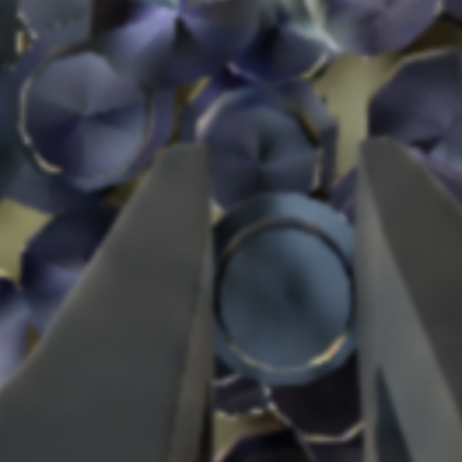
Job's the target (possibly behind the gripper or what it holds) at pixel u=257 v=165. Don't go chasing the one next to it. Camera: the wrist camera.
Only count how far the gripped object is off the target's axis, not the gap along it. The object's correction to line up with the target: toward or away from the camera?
Toward

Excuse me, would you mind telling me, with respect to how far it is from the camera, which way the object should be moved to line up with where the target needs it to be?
Nearer the camera

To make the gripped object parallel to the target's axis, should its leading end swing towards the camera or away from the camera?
Towards

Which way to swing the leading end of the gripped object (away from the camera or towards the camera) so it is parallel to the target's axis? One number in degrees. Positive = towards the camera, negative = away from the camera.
18

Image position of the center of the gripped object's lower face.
[282, 285]

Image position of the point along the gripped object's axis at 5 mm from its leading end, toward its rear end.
[285, 297]

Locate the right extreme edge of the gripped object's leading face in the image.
[373, 282]

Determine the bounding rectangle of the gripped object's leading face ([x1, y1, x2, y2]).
[192, 191, 372, 380]

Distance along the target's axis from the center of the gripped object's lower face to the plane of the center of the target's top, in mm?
8 mm

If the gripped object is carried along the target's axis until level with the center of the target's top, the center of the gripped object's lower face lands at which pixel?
[280, 235]

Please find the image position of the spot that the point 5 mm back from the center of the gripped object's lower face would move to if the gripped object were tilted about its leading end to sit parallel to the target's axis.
[283, 320]

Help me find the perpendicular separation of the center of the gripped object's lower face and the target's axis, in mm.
6
